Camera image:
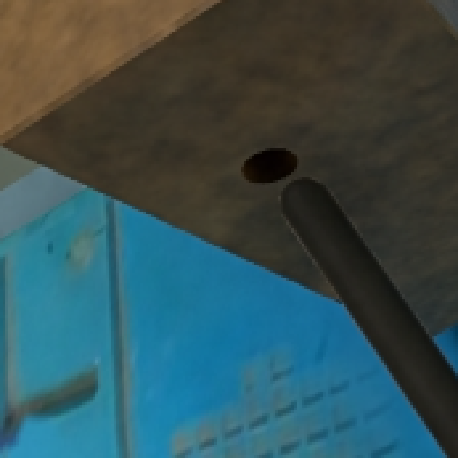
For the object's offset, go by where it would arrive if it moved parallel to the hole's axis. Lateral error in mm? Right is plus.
2.0 mm
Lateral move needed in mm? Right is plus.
-2.0 mm
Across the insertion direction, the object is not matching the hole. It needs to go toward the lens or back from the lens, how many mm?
Back from the lens, 7.2 mm.
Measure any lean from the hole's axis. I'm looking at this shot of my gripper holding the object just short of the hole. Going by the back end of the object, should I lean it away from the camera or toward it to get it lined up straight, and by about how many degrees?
Toward the camera, 8.9°
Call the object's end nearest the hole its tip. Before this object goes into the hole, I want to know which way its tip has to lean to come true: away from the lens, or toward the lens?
Away from the lens
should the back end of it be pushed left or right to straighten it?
left
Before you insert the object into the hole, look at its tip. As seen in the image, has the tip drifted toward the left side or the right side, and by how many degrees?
The left side, 13.7 degrees
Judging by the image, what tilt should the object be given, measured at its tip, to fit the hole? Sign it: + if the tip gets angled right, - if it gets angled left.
13.7°
